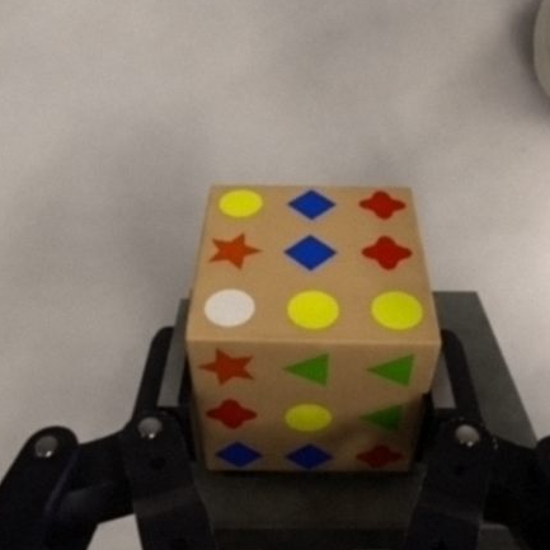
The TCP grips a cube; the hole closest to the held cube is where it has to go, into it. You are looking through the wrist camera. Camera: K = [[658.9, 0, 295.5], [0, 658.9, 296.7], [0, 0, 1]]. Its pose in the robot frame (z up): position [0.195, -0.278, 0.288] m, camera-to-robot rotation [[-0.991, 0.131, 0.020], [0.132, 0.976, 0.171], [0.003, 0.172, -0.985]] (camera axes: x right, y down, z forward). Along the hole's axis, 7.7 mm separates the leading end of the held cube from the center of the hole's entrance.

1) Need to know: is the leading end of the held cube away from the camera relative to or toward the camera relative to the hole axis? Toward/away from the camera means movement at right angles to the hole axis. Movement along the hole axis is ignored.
Toward
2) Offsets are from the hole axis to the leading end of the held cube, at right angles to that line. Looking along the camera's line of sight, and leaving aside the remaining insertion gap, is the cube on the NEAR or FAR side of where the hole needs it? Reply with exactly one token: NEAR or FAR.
NEAR
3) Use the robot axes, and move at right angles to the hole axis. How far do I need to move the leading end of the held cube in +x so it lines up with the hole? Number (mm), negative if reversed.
-3.2
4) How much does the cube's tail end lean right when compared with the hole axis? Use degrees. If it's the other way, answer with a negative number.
-1
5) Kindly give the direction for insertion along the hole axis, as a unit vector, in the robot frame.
[0.14, 0.89, -0.43]
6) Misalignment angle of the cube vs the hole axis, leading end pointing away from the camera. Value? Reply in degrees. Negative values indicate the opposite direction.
11
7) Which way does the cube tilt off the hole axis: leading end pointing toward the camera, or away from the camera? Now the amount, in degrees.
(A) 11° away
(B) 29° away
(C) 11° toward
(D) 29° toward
A
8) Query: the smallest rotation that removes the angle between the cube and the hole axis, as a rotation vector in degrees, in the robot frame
[10, -2, -1]
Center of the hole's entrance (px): [316, 402]
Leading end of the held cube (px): [307, 390]
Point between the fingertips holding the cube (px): [308, 316]
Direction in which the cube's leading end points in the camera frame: [0.00, 0.69, 0.72]
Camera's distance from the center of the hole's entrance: 20.3 cm
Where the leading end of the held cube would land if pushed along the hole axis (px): [306, 409]
